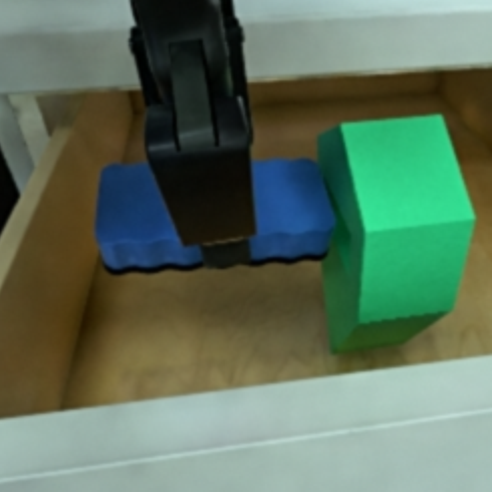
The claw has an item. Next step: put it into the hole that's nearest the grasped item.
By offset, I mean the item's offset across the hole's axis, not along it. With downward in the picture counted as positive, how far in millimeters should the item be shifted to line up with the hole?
+8.2 mm
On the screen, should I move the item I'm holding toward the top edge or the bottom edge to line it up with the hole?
bottom
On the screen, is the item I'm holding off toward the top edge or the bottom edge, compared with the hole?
top
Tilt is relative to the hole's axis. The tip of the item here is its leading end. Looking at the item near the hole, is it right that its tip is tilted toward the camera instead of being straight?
No
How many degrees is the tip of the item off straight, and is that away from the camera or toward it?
4°, away from the camera
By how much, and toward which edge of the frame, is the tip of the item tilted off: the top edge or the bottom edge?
3° toward the bottom edge
